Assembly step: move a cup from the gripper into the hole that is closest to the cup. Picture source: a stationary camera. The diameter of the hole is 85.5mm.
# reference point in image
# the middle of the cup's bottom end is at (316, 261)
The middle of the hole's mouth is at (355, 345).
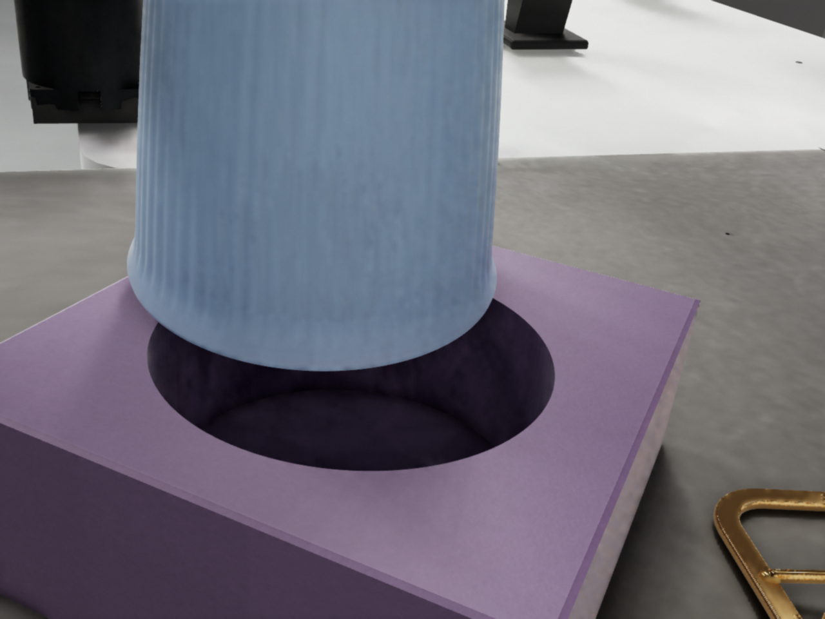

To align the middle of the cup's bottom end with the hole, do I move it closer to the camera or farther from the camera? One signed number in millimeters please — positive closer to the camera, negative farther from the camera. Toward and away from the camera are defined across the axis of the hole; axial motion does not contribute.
24.1
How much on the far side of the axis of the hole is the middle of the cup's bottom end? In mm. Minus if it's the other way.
24.1
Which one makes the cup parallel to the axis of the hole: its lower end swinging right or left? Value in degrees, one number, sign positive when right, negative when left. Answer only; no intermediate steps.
0
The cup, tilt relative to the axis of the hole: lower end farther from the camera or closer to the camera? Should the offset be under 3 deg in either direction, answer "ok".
farther
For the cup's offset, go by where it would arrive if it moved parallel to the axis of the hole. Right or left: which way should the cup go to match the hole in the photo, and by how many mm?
Right, 9.7 mm
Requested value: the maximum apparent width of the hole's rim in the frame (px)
407
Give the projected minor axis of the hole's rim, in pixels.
207
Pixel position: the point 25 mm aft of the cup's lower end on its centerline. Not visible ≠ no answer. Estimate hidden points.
(320, 162)
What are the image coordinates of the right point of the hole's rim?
(551, 356)
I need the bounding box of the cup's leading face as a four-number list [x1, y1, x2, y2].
[127, 180, 495, 372]
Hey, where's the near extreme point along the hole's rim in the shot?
(353, 470)
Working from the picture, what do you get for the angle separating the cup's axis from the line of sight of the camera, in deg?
59
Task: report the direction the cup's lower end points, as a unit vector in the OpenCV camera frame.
[-0.10, 0.83, 0.56]
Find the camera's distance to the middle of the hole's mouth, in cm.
19.3 cm
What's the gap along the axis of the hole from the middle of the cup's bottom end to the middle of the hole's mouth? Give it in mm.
8.1 mm
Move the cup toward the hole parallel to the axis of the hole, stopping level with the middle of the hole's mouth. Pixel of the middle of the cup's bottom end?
(314, 292)
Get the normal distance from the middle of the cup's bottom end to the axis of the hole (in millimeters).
26.0
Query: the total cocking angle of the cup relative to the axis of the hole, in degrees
6
